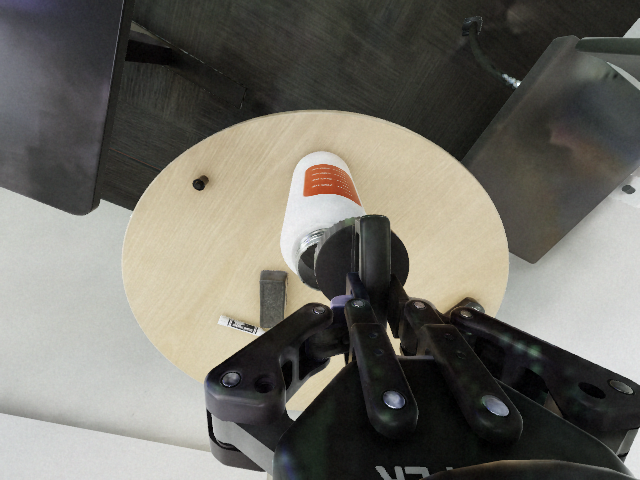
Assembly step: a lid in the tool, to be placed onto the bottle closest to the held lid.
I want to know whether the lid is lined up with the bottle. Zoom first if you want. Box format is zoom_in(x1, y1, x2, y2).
zoom_in(240, 130, 510, 400)
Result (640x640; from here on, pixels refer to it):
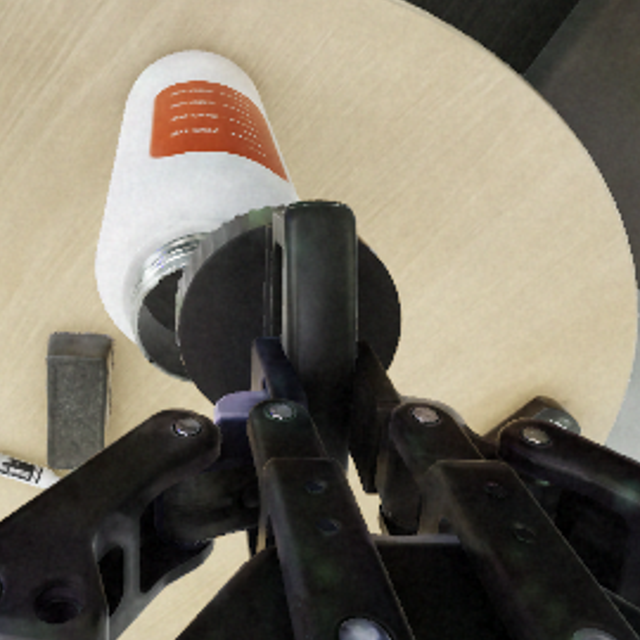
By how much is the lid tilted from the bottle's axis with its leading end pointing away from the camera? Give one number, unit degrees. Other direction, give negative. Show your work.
If it were straight, the lid would be seen about 36° from end-on
It's seen about 23° from end-on
Its back end leans 36 - 23 = 13° nearer to the camera, so its leading end points further from the camera
So: 13
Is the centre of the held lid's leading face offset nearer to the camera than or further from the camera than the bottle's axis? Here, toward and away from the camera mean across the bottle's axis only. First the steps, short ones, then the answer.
Leading end at (278, 305), bottle at (210, 326)
Gap along the axis ≈ 13.6 mm
Pushed straight on, it lands at (273, 283)
Its miss has a component of 33.3 px nearer to the camera
Scale that way ≈ 2.3 px/mm
Offset = 33.3 / 2.3 = 14.5 mm
So: nearer
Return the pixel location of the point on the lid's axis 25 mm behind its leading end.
(291, 336)
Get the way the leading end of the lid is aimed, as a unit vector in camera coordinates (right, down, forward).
[-0.02, -0.29, 0.96]
